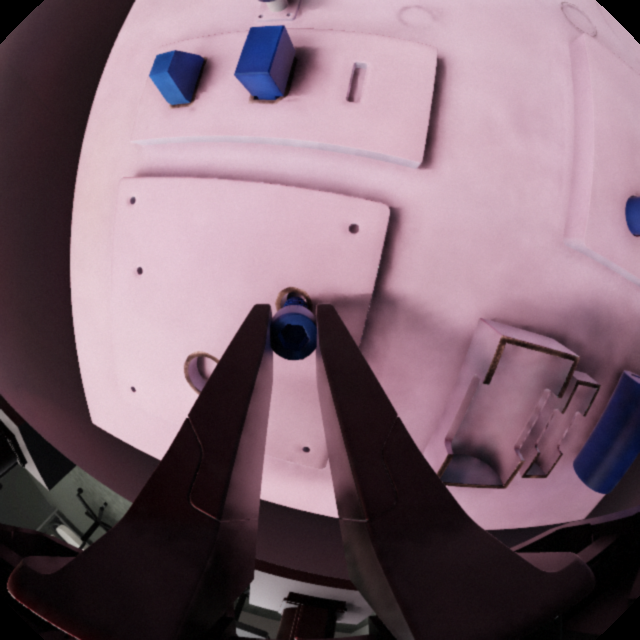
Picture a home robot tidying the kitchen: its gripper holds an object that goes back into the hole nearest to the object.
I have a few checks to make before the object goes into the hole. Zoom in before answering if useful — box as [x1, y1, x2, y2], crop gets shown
[230, 270, 330, 370]
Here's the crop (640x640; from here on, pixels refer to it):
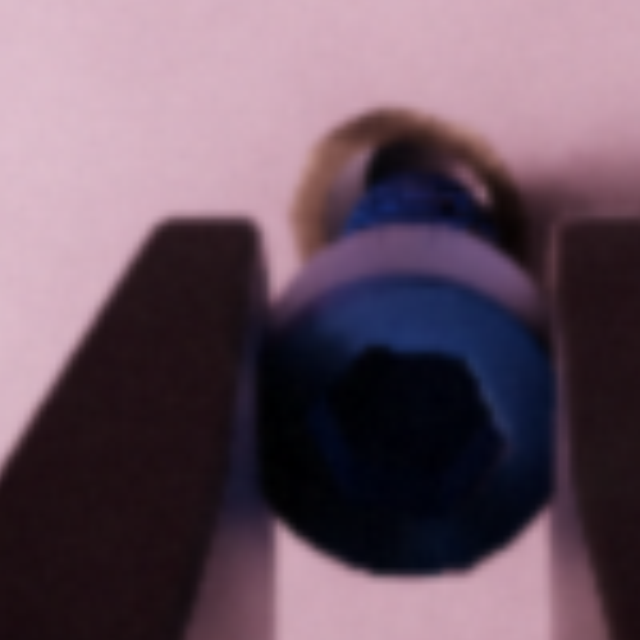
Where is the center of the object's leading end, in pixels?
(420, 243)
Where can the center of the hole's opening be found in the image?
(408, 227)
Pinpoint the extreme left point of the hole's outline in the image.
(322, 224)
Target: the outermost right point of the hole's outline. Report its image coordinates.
(495, 230)
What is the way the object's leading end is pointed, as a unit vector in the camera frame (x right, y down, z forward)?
[-0.06, -0.30, 0.95]
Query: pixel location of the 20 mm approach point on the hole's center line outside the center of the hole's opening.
(300, 335)
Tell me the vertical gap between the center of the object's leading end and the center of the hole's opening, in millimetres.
1.4 mm
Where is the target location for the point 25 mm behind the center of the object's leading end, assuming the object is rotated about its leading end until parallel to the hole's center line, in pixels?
(279, 394)
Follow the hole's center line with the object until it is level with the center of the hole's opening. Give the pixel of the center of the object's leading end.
(426, 236)
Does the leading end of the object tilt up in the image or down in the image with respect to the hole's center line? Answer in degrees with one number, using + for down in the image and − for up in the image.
-1
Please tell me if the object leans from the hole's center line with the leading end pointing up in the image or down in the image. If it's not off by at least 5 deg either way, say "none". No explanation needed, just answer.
none
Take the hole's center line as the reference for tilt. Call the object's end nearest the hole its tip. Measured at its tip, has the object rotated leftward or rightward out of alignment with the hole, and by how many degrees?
Leftward, 12°
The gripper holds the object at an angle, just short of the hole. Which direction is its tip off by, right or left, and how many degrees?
Left, 12 degrees
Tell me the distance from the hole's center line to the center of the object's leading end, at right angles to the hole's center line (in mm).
1.1 mm
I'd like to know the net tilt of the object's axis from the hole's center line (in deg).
12 deg
